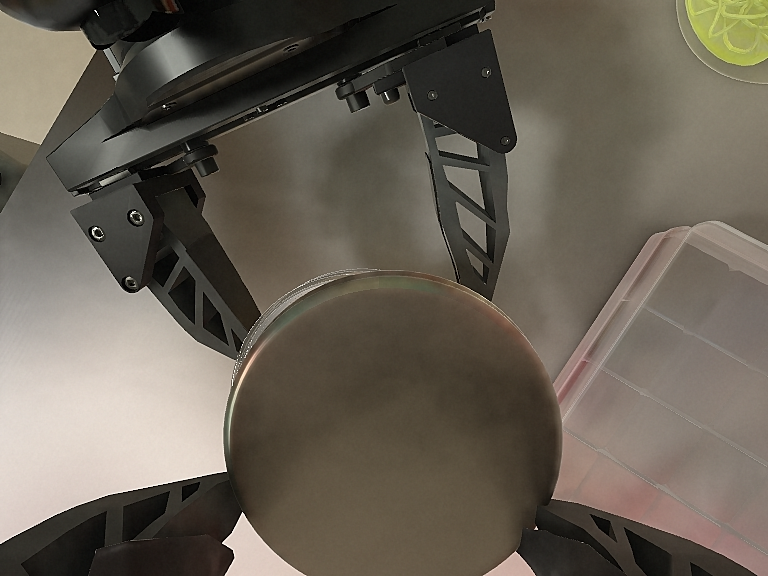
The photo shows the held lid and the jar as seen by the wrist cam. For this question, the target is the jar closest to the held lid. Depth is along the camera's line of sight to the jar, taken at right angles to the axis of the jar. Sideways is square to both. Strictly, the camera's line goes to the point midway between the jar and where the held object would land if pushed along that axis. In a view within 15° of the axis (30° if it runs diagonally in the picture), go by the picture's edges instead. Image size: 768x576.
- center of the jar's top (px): [354, 411]
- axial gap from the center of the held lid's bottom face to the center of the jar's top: 13 mm
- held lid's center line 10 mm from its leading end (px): [391, 449]
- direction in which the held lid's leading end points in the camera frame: [0.02, -0.13, 0.99]
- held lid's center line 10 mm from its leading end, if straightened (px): [385, 445]
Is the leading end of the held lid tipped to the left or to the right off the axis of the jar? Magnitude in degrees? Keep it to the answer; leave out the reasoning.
left, 10°
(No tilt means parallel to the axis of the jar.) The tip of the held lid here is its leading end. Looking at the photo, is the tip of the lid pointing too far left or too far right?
It's pointing too far left.
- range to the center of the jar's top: 12.8 cm
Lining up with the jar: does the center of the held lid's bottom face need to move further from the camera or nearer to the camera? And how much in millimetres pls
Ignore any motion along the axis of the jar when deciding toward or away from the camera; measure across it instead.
further, 6 mm
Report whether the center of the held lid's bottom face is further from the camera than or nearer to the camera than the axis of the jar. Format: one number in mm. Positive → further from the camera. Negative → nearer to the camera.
-6
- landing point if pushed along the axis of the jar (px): [398, 413]
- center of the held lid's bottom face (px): [391, 429]
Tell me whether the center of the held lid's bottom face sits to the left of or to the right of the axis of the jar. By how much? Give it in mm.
right, 11 mm
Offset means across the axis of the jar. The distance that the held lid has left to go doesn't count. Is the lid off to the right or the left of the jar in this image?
The right
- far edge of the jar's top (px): [293, 522]
